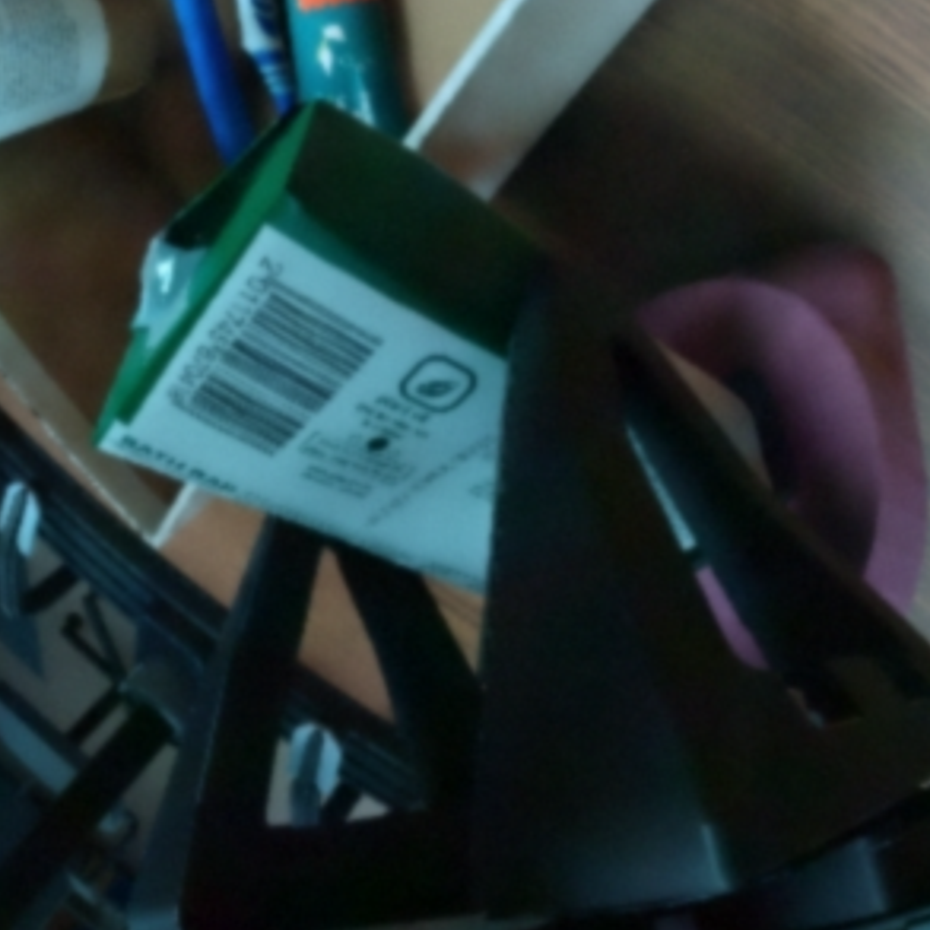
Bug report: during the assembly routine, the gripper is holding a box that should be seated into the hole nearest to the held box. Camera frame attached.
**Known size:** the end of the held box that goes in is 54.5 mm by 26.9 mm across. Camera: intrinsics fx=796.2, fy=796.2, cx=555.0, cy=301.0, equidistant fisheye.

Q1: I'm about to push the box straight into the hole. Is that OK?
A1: Not yet. Tilt the box's back end 4° down in the image, pivoting on its leading end. Shift the box 3.7 mm away from the camera. Then slide it straight in.
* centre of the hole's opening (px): (644, 514)
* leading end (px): (638, 515)
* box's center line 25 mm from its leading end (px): (536, 464)
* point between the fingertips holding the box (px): (430, 377)
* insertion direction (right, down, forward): [0.76, 0.42, 0.50]
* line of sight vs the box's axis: 46°
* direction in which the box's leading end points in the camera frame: [0.71, 0.48, 0.51]
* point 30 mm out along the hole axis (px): (517, 465)
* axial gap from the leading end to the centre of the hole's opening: 4.6 mm
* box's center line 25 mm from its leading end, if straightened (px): (529, 473)
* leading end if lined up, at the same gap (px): (627, 507)
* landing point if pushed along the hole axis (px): (656, 521)
